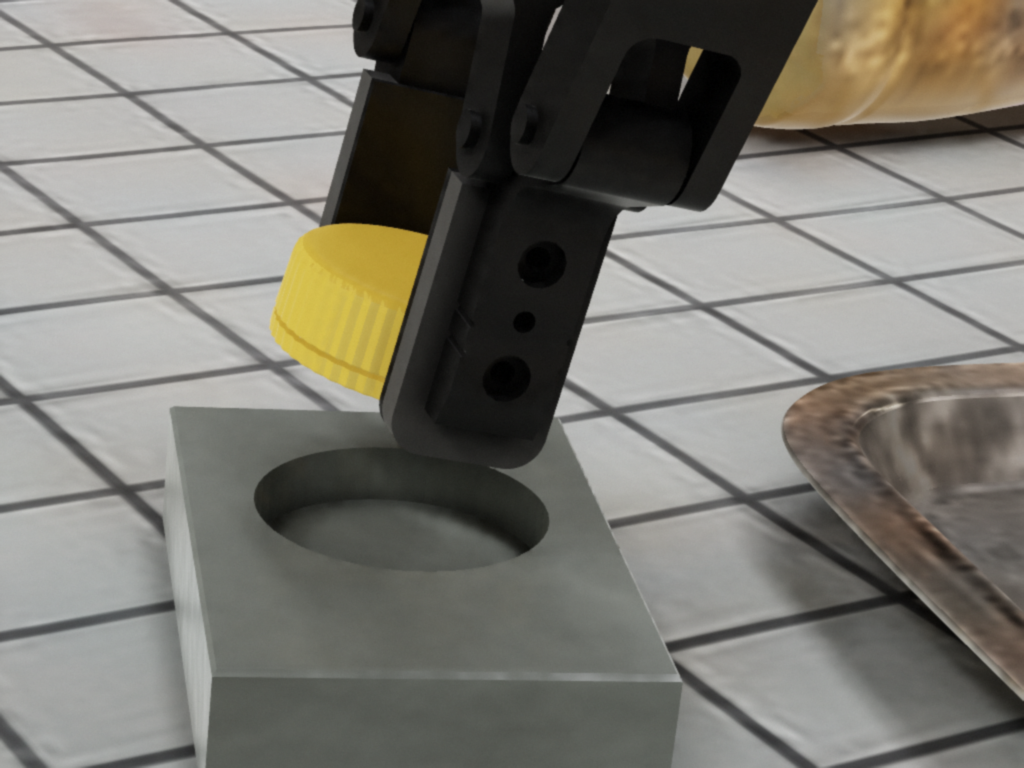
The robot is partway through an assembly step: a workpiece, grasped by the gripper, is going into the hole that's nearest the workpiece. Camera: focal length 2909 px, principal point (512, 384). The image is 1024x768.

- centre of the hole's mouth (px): (402, 506)
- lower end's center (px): (406, 362)
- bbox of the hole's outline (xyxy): [253, 447, 548, 571]
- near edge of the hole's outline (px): (396, 570)
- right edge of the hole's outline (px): (549, 520)
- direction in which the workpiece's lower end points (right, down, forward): [-0.28, 0.91, 0.30]
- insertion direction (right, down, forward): [-0.10, 0.92, 0.37]
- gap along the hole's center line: 19.1 mm
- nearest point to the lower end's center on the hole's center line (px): (414, 380)
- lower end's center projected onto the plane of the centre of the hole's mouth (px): (394, 486)
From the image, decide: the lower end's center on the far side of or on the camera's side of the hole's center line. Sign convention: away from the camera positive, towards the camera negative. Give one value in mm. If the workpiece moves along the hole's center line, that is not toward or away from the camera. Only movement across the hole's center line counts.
6.8
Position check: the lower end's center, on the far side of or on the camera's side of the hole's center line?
far side
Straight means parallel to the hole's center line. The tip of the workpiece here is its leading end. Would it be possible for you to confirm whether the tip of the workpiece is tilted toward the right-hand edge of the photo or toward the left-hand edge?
It is tilted toward the left-hand edge.
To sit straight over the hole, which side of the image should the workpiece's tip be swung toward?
Right
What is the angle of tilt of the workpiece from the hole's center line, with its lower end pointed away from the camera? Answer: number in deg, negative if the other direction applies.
-3
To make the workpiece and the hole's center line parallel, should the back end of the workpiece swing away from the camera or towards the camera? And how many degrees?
towards, 3°
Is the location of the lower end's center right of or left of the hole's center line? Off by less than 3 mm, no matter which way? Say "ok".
ok
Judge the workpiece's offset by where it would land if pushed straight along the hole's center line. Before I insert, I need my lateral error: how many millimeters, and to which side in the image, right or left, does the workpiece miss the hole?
1.4 mm, left
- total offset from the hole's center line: 6.9 mm
